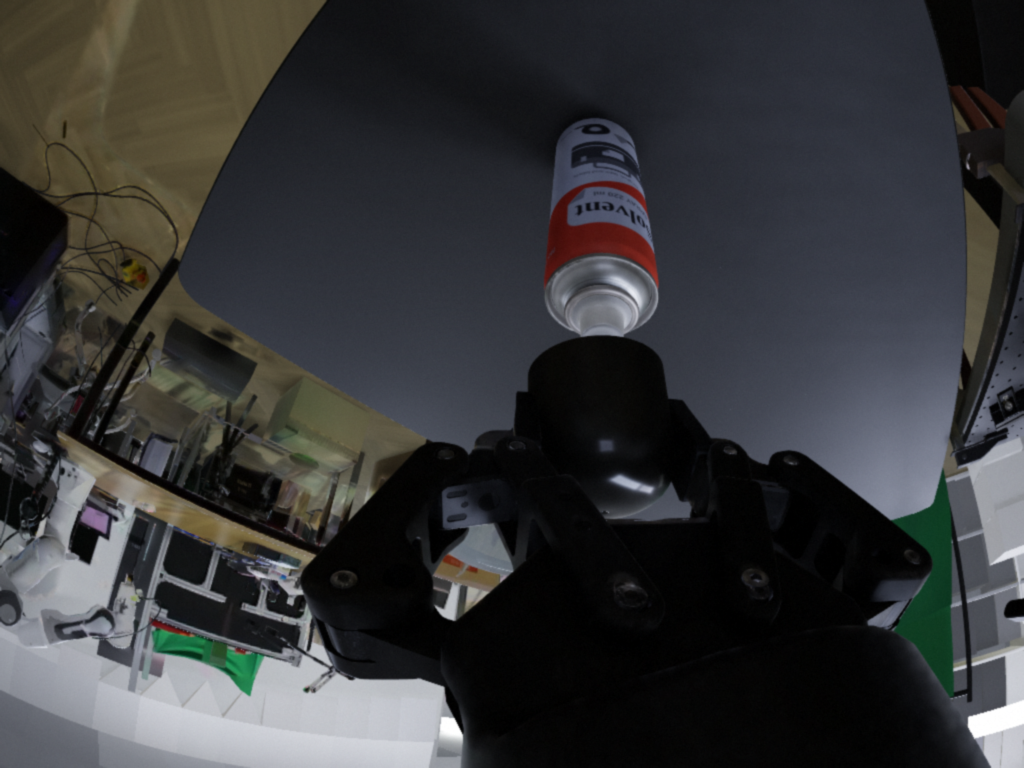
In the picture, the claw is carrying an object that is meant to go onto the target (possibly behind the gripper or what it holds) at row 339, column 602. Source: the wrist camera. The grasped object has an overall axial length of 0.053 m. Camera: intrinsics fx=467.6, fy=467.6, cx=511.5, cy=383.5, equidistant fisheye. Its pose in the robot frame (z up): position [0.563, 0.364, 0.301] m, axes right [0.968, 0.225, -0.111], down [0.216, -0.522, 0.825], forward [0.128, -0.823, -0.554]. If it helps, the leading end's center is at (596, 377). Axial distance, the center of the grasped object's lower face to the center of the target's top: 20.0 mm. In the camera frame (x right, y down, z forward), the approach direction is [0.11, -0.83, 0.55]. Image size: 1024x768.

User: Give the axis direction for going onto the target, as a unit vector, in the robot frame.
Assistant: [0.00, 0.00, -1.00]

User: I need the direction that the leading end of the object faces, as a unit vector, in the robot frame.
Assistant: [-0.08, 0.00, -1.00]

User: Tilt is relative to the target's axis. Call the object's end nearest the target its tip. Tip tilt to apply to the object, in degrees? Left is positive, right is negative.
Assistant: -4°

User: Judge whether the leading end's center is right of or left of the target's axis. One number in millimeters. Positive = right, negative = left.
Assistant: -2.4

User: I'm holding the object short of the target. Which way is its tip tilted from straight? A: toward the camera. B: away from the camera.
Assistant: A

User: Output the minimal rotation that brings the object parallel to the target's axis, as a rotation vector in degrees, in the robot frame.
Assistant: [0, -4, 0]

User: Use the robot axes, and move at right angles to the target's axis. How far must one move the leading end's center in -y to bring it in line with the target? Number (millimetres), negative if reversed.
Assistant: 0.5

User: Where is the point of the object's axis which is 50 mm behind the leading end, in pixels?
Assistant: (603, 503)

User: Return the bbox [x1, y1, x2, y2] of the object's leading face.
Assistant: [527, 334, 663, 411]

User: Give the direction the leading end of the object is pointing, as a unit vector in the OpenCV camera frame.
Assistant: [0.04, -0.84, 0.54]

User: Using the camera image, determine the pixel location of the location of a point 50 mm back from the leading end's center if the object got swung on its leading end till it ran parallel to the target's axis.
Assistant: (592, 502)

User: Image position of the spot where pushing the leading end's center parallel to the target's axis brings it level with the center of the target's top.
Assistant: (596, 337)

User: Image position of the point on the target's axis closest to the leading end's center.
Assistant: (602, 379)

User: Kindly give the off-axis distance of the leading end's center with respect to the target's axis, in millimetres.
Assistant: 2.8 mm
